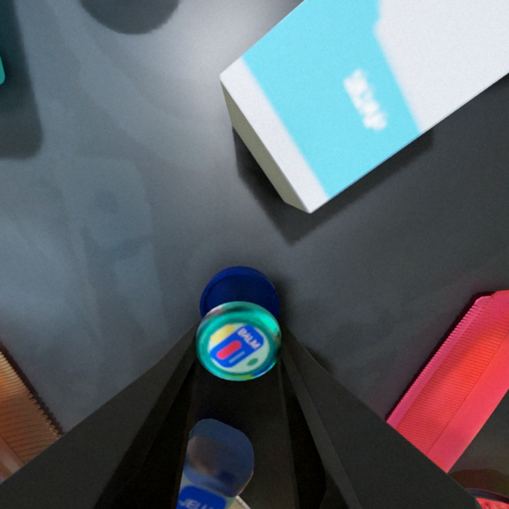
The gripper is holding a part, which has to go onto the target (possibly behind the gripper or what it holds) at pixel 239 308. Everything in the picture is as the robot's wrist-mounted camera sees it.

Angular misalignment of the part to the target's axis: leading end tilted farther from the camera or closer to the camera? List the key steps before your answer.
Leading end at (239,338)
10 mm back along its center line: (238,354)
If it were straight, that would be at (238,354)
The difference has a component of 0.9 px farther from the camera
At about 2.12 px/mm, that's 0.9 / 2.12 = 0.4 mm
Its tail end leans asin(0.4 / 10) = 2° that way, so its leading end points closer to the camera
=> closer
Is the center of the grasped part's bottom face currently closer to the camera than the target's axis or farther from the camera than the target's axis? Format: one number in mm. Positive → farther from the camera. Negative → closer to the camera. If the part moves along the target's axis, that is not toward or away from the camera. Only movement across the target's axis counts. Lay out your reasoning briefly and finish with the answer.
Leading end at (239,338), target at (239,308)
Gap along the axis ≈ 3.6 mm
Pushed straight on, it lands at (239,333)
Its miss has a component of 25.0 px farther from the camera
Scale that way ≈ 1.98 px/mm
Offset = 25.0 / 1.98 = 12.6 mm
=> 12.6
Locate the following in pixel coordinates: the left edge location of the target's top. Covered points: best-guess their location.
(199,306)
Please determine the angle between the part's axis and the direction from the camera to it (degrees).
39°
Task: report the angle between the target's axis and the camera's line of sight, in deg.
30°
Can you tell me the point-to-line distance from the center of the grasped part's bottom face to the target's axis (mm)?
12.6 mm
